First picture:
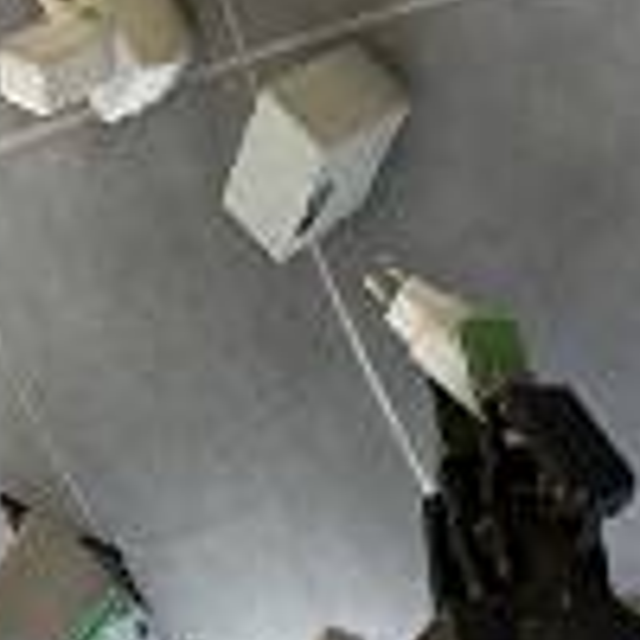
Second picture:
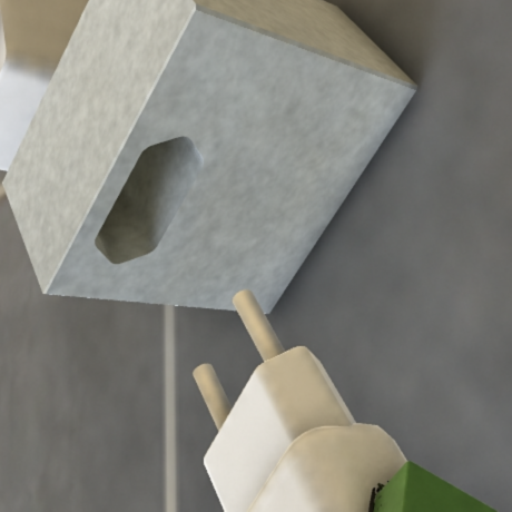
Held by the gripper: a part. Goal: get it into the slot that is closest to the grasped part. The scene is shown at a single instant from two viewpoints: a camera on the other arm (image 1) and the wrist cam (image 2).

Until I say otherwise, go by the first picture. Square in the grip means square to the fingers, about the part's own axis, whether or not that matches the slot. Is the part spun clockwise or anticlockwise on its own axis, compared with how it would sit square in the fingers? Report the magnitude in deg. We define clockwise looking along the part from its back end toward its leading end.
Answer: 6 deg anticlockwise
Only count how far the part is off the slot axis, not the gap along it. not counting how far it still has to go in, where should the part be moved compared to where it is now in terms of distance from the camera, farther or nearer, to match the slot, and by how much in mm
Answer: nearer, 5.6 mm
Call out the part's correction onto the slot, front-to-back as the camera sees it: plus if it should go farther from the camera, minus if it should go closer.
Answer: -5.6 mm
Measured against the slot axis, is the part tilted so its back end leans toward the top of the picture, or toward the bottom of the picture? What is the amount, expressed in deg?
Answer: 1 deg down
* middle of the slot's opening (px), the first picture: (313, 211)
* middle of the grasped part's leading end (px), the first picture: (371, 266)
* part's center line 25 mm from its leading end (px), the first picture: (414, 308)
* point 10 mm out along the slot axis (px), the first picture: (329, 227)
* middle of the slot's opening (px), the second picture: (149, 202)
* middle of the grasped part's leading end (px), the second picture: (222, 335)
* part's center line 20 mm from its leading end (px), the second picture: (266, 423)
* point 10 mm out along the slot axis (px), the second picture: (166, 234)
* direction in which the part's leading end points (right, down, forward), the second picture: [-0.45, -0.61, 0.65]
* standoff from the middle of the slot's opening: 33.0 mm
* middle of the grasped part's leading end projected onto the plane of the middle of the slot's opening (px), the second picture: (160, 219)
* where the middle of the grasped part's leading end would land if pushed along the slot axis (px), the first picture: (317, 212)
